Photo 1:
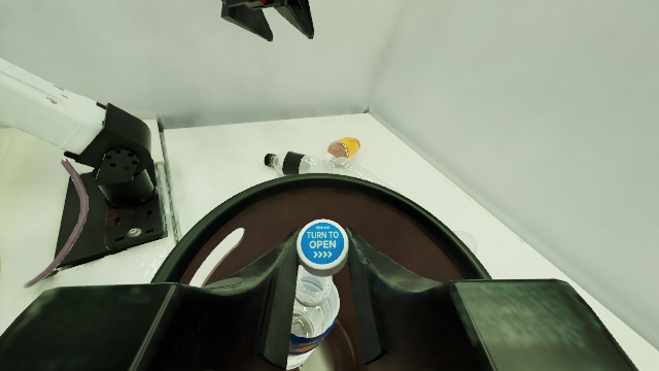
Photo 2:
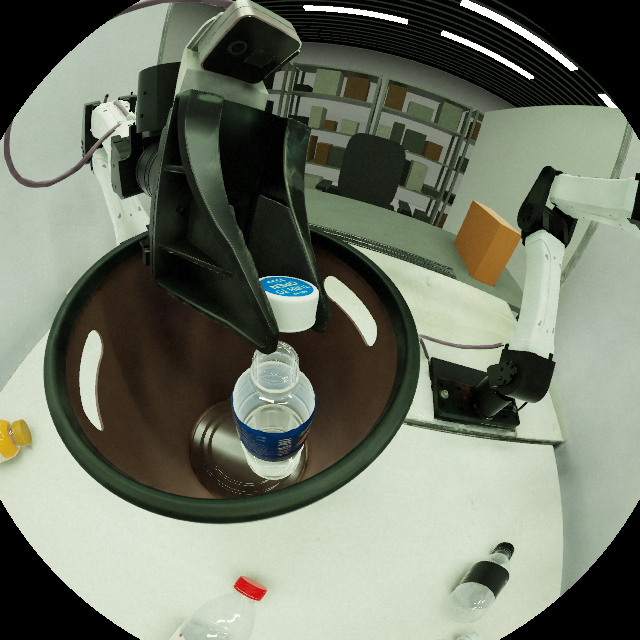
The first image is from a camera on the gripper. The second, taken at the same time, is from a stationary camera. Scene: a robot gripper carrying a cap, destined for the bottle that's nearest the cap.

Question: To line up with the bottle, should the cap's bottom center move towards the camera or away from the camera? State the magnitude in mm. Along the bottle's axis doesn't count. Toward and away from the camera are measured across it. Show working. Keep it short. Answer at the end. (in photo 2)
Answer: Photo 2: bottom at [282, 315], bottle at [275, 356]
Photo 1: bottom at [323, 250], bottle at [315, 275]
Let g be the gap along the axis, d the offset away from photo 2's camera, and s the offset to the right in photo 2
s ≈ 1.5 mm
In photo 2 it looks 19.3 mm out along the axis: 0.6 g + 0.8 d - 0.01 s = 19.3
In photo 1 it looks 15.1 mm out along the axis: 0.43 g - 0.82 d + 0.38 s = 15.1
Solving: g = 32.8 mm, d = -0.5 mm
=> away, 0.5 mm
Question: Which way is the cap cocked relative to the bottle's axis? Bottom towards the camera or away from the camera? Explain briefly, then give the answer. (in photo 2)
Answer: If it were straight, the cap would be seen about 47° from end-on
It's seen about 63° from end-on
Its tail end leans 63 - 47 = 16° away from the camera, so its bottom points towards the camera
=> towards
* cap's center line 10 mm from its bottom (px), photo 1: [322, 245]
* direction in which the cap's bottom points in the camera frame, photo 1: [0.00, 0.57, 0.82]
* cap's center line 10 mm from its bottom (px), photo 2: [284, 295]
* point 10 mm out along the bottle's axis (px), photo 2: [276, 345]
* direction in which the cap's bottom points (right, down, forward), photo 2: [-0.17, 0.88, 0.44]
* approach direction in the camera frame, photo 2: [-0.18, 0.71, 0.68]
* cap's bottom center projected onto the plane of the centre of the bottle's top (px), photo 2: [278, 357]
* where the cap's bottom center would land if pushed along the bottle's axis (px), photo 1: [314, 273]
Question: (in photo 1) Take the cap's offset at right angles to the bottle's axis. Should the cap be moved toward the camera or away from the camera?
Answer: toward the camera
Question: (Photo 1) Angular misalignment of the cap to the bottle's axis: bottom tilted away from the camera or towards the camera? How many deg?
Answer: away, 15°
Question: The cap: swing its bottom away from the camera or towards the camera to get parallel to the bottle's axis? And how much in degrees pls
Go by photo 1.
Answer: towards, 15°
